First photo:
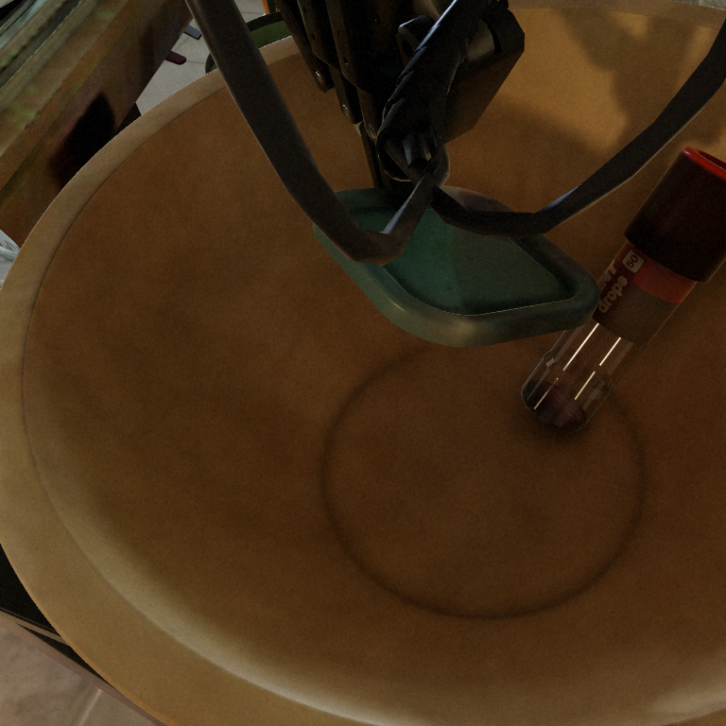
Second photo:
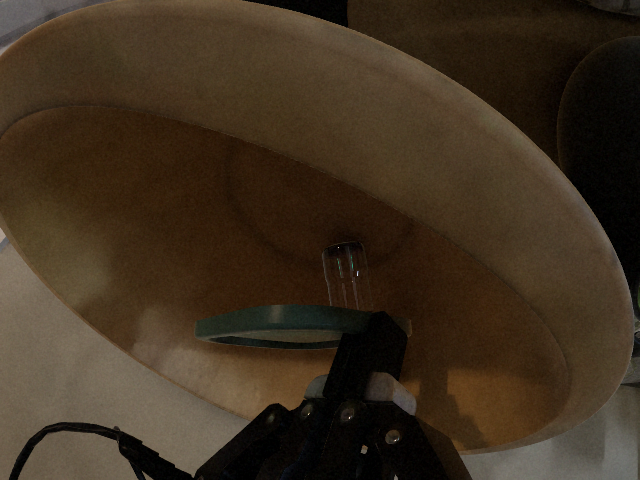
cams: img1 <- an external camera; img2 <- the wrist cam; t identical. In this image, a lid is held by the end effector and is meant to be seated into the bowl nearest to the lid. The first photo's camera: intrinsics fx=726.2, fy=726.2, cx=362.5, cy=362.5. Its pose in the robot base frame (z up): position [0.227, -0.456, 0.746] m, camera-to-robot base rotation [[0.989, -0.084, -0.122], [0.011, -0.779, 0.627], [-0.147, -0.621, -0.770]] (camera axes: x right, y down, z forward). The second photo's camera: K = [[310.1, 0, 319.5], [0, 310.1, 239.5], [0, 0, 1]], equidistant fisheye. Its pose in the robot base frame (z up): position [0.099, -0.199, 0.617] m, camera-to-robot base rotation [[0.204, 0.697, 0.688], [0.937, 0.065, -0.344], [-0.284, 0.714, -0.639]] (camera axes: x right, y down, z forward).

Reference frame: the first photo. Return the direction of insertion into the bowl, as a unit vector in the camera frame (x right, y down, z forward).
[0.15, 0.62, 0.77]
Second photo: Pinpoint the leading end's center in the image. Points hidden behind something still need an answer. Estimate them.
(301, 327)
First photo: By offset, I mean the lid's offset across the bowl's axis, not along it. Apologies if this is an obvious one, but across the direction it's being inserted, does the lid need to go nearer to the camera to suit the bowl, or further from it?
nearer
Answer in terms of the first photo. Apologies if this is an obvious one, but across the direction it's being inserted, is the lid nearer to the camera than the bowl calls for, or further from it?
further
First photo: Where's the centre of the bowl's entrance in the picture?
(476, 352)
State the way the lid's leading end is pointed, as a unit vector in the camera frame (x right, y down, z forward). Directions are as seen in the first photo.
[-0.23, 0.76, 0.60]
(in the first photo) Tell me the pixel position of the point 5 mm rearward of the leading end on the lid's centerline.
(456, 251)
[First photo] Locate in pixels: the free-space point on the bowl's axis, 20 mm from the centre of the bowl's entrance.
(474, 316)
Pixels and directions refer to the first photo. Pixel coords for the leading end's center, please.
(452, 263)
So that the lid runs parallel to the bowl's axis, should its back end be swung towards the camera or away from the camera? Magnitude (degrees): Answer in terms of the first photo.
14 degrees towards
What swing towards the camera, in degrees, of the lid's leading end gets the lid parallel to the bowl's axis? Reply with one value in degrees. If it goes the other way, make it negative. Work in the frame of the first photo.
-14
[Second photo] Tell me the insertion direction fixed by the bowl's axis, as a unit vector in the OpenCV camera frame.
[0.28, -0.71, 0.64]
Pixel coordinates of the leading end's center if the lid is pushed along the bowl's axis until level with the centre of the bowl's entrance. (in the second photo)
(314, 292)
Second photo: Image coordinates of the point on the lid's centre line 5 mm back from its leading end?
(301, 337)
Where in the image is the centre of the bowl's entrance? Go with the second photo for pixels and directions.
(274, 292)
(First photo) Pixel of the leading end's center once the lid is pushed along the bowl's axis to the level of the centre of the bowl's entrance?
(455, 302)
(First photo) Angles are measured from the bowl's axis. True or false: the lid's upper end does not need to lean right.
true
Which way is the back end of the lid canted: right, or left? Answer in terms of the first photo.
It's canted right.
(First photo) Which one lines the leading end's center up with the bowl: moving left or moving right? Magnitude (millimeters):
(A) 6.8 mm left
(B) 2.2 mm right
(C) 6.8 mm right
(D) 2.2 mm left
C
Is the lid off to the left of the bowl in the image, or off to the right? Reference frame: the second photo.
It's off to the right.
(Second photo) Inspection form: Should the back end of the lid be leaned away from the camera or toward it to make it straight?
The back end should be leaned 14° toward the camera.
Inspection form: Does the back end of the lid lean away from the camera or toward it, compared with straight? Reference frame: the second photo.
The back end leans 14° away from the camera.
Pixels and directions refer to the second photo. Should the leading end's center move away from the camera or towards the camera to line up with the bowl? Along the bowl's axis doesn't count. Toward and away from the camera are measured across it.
Away
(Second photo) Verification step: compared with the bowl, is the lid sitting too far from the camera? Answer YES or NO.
NO
